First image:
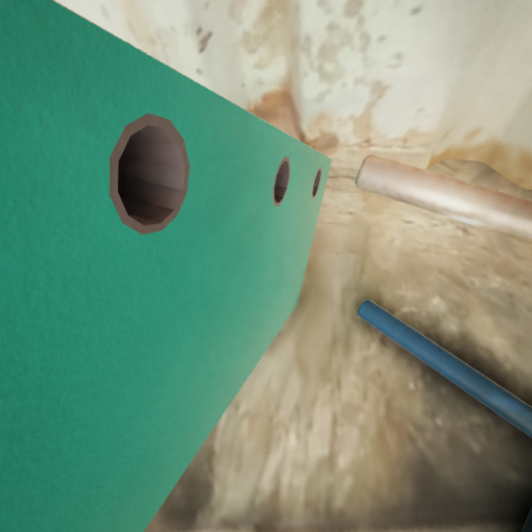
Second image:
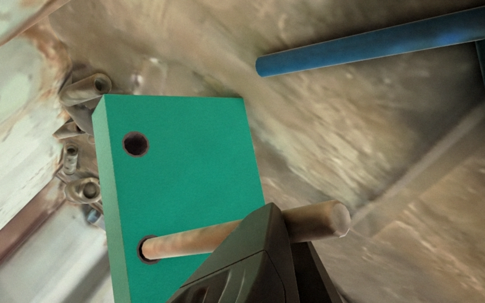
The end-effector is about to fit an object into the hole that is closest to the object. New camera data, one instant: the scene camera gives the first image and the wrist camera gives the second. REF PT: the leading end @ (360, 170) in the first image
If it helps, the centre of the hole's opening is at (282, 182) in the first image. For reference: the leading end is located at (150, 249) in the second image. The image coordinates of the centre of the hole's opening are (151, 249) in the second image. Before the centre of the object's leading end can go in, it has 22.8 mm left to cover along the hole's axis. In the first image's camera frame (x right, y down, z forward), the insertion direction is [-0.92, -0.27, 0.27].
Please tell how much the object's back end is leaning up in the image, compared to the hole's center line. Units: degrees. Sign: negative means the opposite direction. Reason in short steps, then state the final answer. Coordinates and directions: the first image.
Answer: Leading end at (360, 170)
30 mm back along its center line: (467, 203)
If it were straight, that would be at (472, 190)
The difference has a component of 13.7 px down in the image
At about 4.0 px/mm, that's 13.7 / 4.0 = 3.4 mm
Its back end leans asin(3.4 / 30) = 7° that way, so its leading end points up in the image
So: -7
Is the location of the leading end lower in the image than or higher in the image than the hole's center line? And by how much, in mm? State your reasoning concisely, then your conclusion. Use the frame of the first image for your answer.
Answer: Leading end at (360, 170), hole at (282, 182)
Gap along the axis ≈ 22.8 mm
Pushed straight in, it lands at (287, 156)
Its miss has a component of 26.1 px up in the image
Scale that way ≈ 3.28 px/mm
Offset = 26.1 / 3.28 = 8.0 mm
So: higher, 8.0 mm
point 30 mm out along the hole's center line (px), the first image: (376, 202)
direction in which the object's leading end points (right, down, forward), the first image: [-0.89, -0.38, 0.25]
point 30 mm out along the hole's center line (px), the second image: (171, 245)
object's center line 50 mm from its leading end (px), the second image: (205, 239)
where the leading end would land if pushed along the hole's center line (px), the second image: (136, 251)
